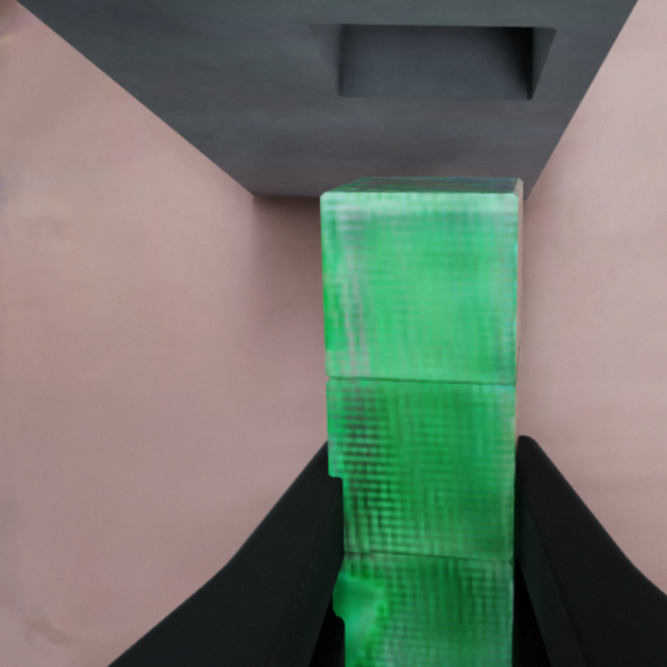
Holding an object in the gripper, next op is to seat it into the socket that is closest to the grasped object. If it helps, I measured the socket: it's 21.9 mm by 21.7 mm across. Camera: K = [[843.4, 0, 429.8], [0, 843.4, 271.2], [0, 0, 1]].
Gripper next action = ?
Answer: Tilt the object's back end 16° toward the camera, pivoting on its leading end. Turn it 7° clockwise, as seen from its back end. Shift the object 10 mm toward the camera. Then push it straight in.
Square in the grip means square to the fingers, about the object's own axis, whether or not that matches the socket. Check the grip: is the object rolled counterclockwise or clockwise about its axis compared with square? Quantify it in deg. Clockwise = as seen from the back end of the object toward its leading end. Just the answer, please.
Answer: counterclockwise, 7°
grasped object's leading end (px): (430, 184)
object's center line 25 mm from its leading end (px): (431, 397)
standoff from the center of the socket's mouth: 10 mm
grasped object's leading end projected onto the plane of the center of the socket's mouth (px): (432, 97)
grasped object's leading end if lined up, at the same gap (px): (431, 164)
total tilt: 17°
